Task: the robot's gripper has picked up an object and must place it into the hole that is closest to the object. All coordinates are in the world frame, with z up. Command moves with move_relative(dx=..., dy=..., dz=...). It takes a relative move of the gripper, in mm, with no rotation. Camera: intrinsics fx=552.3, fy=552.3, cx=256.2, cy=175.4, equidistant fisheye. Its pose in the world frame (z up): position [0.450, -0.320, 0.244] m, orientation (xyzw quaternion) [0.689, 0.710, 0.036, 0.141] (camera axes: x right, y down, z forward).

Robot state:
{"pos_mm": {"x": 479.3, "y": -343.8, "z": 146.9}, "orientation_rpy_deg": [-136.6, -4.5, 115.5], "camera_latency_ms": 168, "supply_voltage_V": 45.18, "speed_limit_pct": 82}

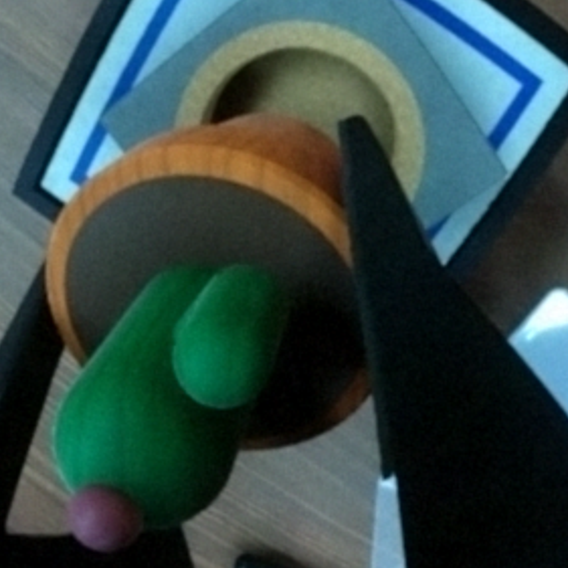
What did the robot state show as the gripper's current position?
{"x": 479.3, "y": -343.8, "z": 146.9}
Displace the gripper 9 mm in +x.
move_relative(dx=9.0, dy=0.0, dz=0.0)
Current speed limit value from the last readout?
82%
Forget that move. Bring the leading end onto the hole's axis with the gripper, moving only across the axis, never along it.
move_relative(dx=-11.9, dy=6.1, dz=0.0)
